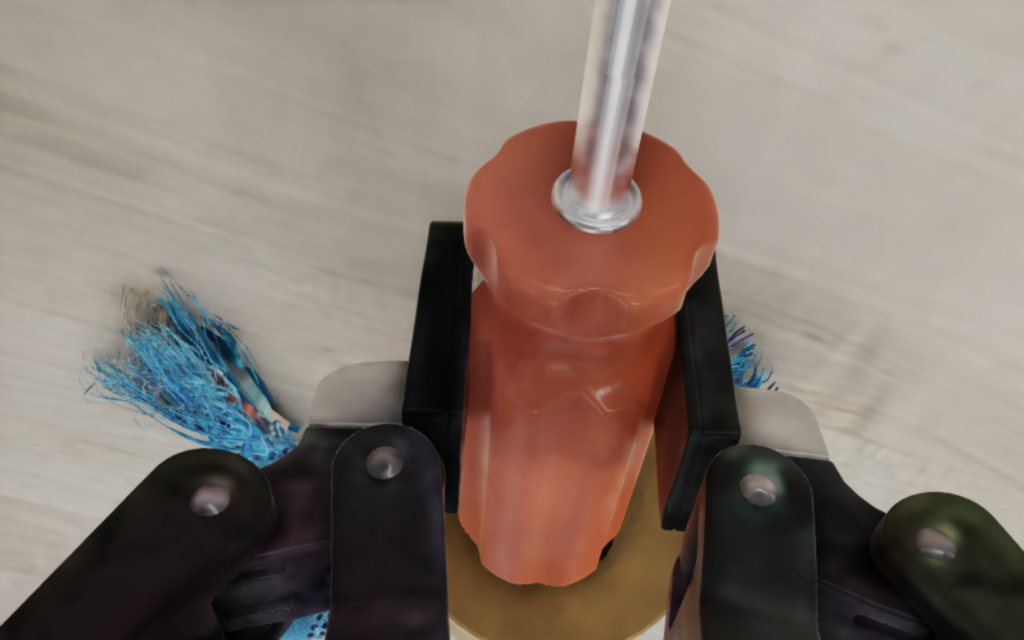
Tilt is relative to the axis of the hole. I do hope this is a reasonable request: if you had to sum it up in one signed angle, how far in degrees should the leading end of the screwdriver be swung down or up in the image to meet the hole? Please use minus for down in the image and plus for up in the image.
+13.2°

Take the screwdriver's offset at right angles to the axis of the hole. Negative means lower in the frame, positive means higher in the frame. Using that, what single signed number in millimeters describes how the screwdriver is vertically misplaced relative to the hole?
-6.3 mm

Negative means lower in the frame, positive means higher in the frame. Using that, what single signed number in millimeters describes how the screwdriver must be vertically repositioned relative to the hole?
+6.3 mm

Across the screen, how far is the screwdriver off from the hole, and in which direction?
3.3 mm to the left

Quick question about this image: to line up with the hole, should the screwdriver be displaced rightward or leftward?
It should be displaced rightward.

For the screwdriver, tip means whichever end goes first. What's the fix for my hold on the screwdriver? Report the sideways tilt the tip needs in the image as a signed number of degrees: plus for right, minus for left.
2.0°
